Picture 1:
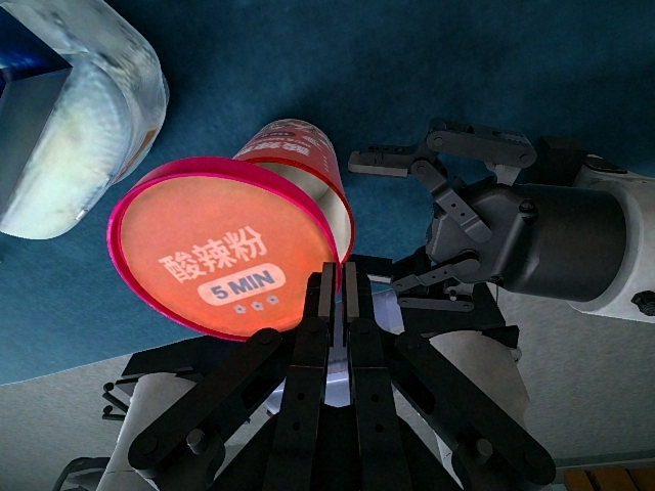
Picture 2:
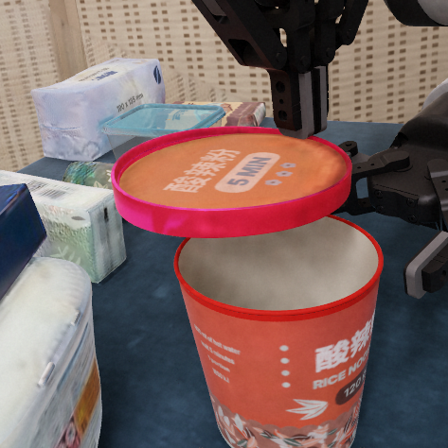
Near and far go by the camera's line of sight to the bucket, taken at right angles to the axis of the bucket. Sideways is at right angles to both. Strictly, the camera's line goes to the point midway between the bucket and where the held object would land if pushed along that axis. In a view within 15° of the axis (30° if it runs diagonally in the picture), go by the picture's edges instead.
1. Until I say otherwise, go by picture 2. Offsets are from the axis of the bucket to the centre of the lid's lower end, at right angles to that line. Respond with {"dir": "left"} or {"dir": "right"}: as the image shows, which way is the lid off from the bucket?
{"dir": "left"}
